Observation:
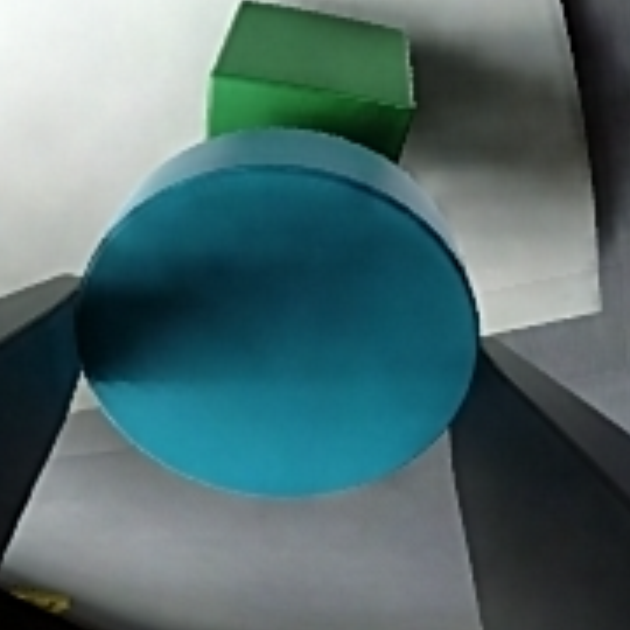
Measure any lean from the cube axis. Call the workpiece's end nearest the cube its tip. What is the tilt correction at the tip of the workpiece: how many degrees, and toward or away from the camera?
17° toward the camera
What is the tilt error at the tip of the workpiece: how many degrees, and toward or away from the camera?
17° away from the camera
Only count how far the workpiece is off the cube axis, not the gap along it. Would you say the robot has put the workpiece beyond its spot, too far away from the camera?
Yes
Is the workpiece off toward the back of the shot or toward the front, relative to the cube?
Toward the back
